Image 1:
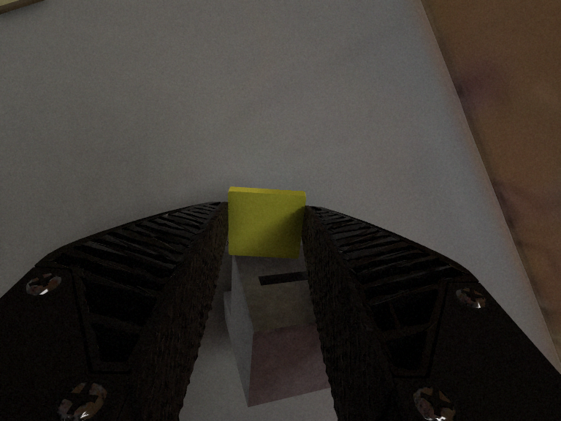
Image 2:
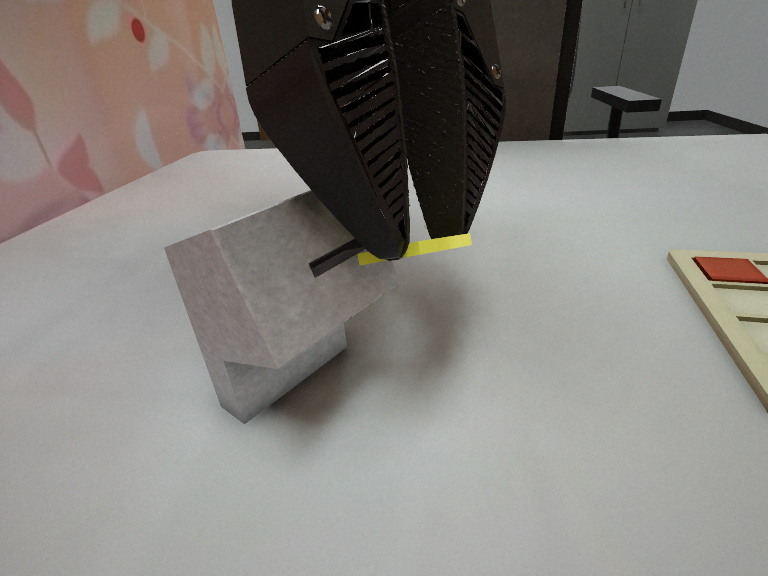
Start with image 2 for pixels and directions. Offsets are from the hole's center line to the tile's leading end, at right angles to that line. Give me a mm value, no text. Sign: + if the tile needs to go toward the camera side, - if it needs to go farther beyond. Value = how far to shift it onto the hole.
11.9
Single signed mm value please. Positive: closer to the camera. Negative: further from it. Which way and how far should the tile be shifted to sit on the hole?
11.9
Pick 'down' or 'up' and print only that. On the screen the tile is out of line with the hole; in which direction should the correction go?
up
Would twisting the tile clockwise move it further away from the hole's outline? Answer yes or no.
Yes
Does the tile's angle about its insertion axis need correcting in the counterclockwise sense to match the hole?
Yes.
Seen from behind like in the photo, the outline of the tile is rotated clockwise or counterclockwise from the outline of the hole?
clockwise
